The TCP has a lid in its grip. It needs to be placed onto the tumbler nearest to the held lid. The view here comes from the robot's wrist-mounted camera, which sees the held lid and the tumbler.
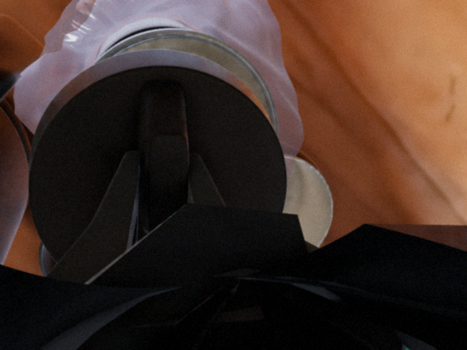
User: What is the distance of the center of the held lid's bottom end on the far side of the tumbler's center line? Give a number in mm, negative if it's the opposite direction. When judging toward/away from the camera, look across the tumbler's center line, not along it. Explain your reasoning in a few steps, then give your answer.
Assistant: Leading end at [159, 174], tumbler at [176, 138]
Gap along the axis ≈ 17.3 mm
Pushed straight on, it lands at [155, 157]
Its miss has a component of 12.9 px away from the camera
Scale that way ≈ 2.9 px/mm
Offset = 12.9 / 2.9 = 4.4 mm
=> +4.4
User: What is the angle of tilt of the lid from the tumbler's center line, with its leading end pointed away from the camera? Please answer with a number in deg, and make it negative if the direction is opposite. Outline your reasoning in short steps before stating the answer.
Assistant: Leading end at [159, 174]
30 mm back along its center line: [167, 213]
If it were straight, that would be at [167, 213]
The difference has a component of 0.8 px away from the camera
At about 3.64 px/mm, that's 0.8 / 3.64 = 0.2 mm
Its back end leans asin(0.2 / 30) = 0° that way
=> 0
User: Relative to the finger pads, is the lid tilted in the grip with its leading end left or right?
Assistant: left
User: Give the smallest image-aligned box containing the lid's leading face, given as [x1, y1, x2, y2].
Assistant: [29, 48, 278, 282]
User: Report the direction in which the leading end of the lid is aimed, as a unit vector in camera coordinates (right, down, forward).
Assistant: [-0.19, -0.34, 0.92]
